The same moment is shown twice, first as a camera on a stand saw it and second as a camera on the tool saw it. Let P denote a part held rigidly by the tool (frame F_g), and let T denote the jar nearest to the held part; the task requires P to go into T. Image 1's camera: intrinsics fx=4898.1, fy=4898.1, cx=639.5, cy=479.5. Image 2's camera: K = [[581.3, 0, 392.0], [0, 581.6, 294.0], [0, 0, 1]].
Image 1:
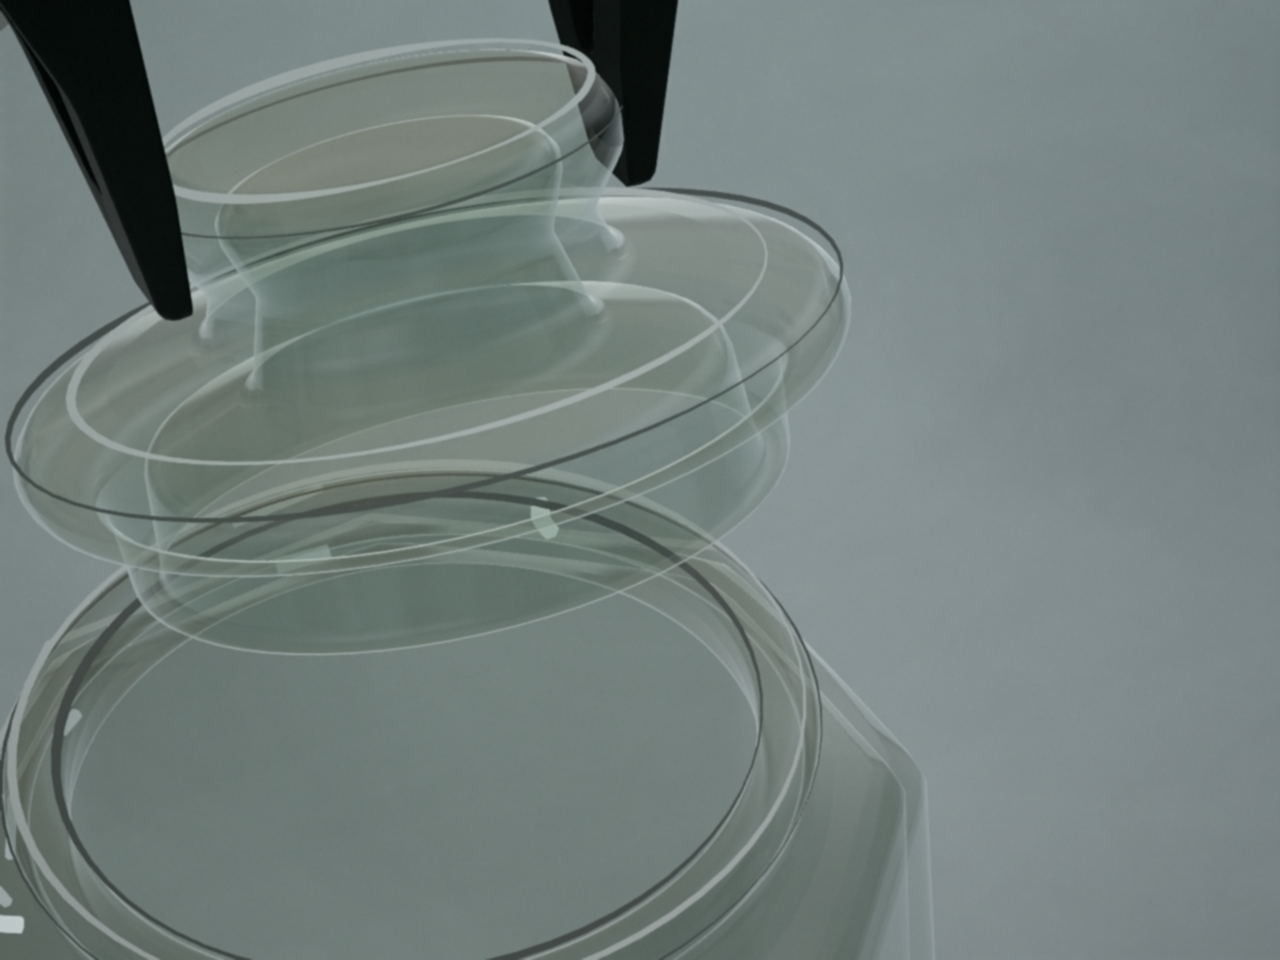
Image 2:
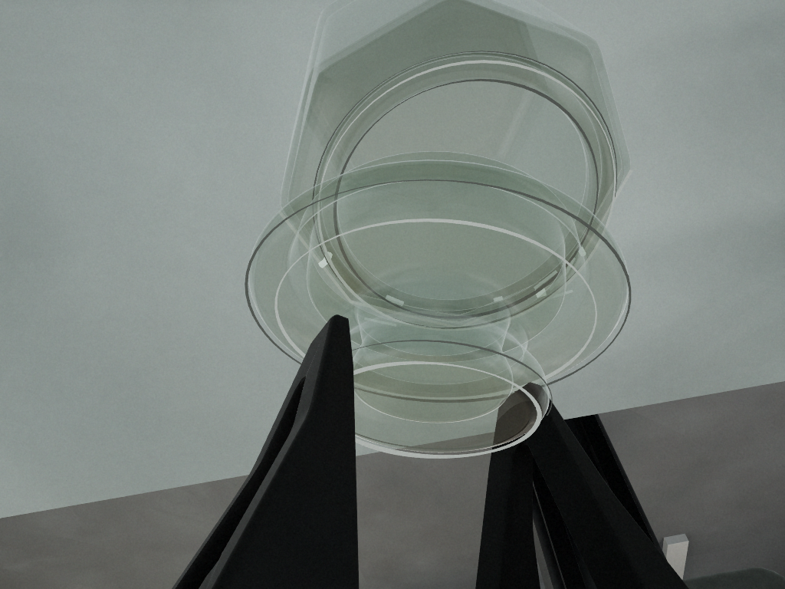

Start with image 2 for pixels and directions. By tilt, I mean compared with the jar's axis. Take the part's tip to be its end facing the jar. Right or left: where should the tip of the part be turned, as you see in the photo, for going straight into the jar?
left
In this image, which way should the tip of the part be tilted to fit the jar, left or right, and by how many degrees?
Left, 13.5 degrees
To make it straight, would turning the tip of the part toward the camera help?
No
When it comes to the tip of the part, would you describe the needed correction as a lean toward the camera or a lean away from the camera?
Away
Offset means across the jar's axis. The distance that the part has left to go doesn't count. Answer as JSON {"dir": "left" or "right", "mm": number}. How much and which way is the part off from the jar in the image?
{"dir": "left", "mm": 12.2}
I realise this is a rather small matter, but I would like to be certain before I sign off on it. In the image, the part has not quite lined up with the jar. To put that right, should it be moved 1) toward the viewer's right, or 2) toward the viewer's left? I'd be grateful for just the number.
1
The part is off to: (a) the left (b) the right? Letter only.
a
